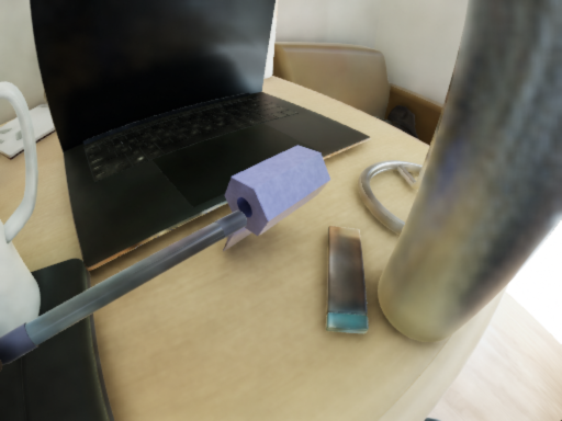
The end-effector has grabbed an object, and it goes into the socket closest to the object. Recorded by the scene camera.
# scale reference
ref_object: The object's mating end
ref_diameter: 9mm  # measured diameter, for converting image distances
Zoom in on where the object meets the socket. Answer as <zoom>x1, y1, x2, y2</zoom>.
<zoom>180, 160, 290, 270</zoom>
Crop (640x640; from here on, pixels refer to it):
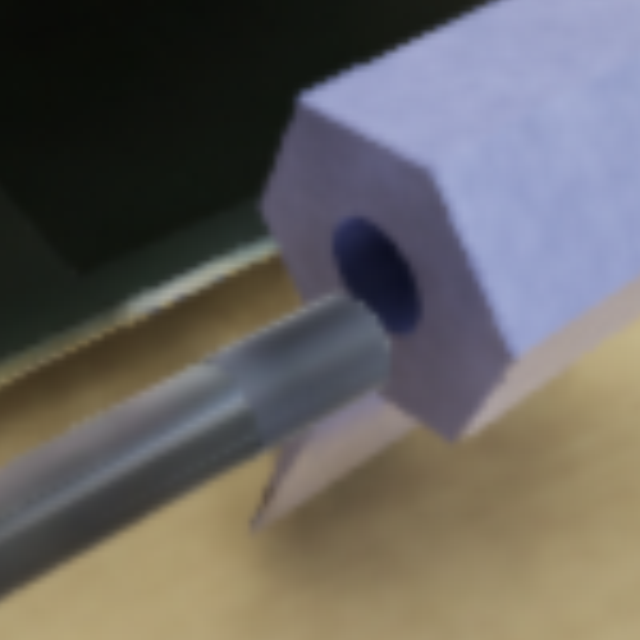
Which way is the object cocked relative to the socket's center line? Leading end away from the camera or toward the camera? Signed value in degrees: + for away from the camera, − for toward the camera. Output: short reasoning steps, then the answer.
Leading end at (362, 337)
30 mm back along its center line: (74, 493)
If it were straight, that would be at (76, 516)
The difference has a component of 8.9 px toward the camera
At about 3.65 px/mm, that's 8.9 / 3.65 = 2.4 mm
Its rear end leans asin(2.4 / 30) = 5° that way, so its leading end points away from the camera
=> 5
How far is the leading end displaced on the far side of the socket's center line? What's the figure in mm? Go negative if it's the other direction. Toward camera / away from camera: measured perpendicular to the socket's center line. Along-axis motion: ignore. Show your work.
Leading end at (362, 337), socket at (375, 276)
Gap along the axis ≈ 7.0 mm
Pushed straight in, it lands at (422, 300)
Its miss has a component of 27.2 px toward the camera
Scale that way ≈ 5.69 px/mm
Offset = 27.2 / 5.69 = 4.8 mm
=> -4.8
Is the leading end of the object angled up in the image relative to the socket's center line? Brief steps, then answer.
Leading end at (362, 337)
30 mm back along its center line: (74, 493)
If it were straight, that would be at (76, 516)
The difference has a component of 20.3 px up in the image
At about 13.09 px/mm, that's 20.3 / 13.09 = 1.6 mm
Its rear end leans asin(1.6 / 30) = 3° that way, so its leading end points down in the image
=> No
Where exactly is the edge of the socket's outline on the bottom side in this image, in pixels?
(410, 333)
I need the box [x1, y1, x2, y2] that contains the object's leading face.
[327, 287, 399, 385]
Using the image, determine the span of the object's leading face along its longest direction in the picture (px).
106 px
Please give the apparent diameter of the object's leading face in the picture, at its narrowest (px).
58 px
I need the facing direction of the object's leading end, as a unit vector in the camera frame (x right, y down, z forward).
[0.65, -0.38, 0.66]
